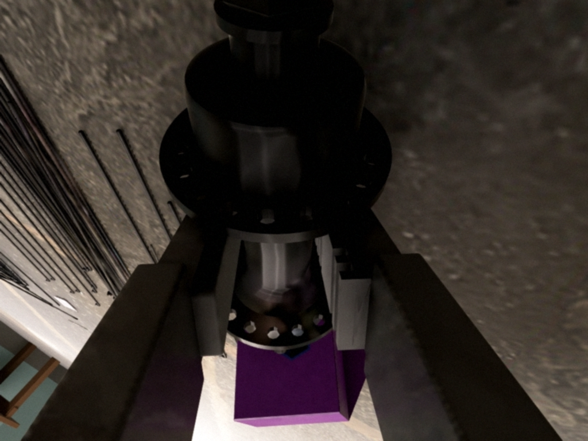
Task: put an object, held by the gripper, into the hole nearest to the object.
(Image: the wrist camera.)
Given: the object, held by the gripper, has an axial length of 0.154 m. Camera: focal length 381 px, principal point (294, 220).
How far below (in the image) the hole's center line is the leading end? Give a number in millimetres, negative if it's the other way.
4.5

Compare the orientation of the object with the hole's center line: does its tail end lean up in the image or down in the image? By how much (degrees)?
6 deg up

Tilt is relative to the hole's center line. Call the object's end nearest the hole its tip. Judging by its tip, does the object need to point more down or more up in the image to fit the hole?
up
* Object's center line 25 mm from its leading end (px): (280, 317)
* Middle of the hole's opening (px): (292, 339)
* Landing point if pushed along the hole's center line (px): (286, 350)
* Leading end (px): (280, 345)
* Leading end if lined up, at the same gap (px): (287, 333)
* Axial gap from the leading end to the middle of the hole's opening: 9.2 mm

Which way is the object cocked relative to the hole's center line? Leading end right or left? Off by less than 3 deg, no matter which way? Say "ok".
Left

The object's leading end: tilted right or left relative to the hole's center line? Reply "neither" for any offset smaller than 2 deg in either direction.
Left
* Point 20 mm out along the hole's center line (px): (280, 324)
